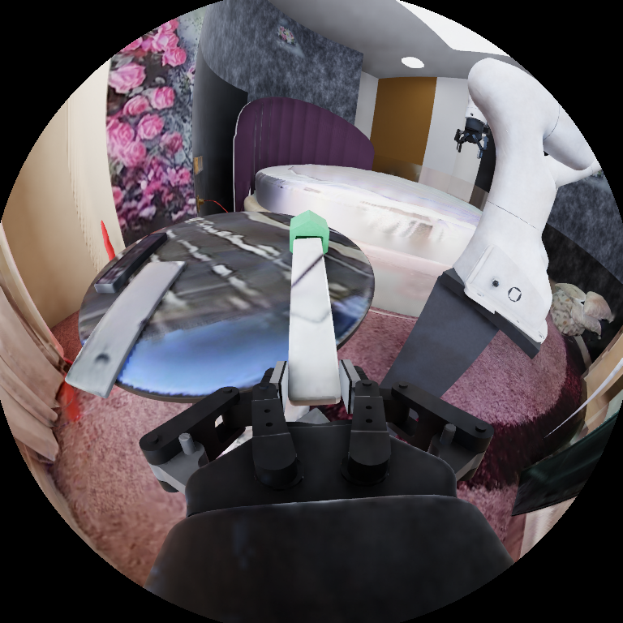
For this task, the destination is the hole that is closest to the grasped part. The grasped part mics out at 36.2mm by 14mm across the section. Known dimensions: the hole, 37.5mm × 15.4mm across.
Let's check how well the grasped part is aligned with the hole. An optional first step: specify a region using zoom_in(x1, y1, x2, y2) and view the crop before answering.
zoom_in(250, 190, 360, 300)
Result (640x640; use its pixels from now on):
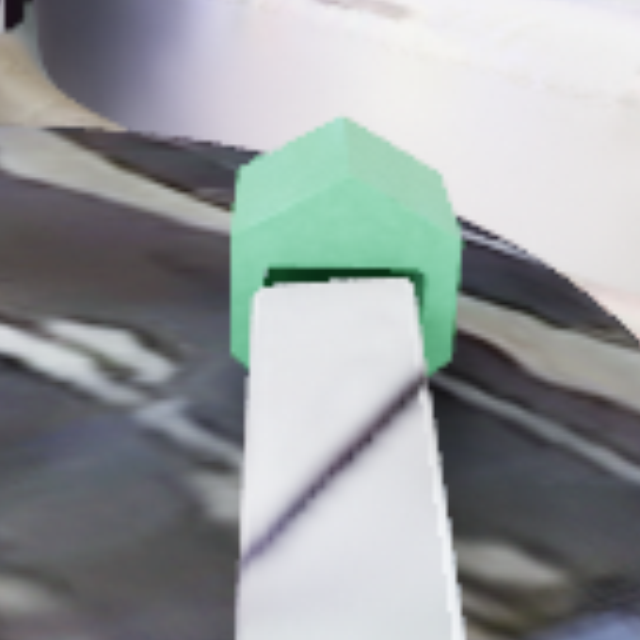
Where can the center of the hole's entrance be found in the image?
[344, 297]
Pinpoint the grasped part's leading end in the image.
[334, 304]
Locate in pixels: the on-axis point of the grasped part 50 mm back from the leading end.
[340, 425]
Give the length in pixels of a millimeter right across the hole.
4.3
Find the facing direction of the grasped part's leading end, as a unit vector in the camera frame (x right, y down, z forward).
[-0.04, -0.73, 0.68]
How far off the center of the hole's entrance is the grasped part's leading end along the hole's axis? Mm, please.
Hard to tell from this far: probably 0 to 29 mm. A closer look would help.
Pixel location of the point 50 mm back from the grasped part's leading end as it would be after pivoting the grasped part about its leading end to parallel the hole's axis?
[339, 405]
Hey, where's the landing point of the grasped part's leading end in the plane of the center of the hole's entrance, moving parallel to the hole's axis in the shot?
[333, 297]
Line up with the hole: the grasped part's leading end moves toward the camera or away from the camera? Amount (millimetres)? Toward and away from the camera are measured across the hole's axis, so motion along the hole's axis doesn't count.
Away, 0.1 mm
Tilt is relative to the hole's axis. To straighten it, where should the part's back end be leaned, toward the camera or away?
It should be leaned toward the camera.
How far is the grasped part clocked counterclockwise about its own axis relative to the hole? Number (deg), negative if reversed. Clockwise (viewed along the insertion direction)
6
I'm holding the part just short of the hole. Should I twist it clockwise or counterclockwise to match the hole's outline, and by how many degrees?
Clockwise, 6 degrees.
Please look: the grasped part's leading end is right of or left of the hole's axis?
Left
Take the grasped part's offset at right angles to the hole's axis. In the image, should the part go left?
No
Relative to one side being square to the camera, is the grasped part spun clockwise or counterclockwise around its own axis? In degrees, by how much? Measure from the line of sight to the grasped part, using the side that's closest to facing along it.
Counterclockwise, 1 degree
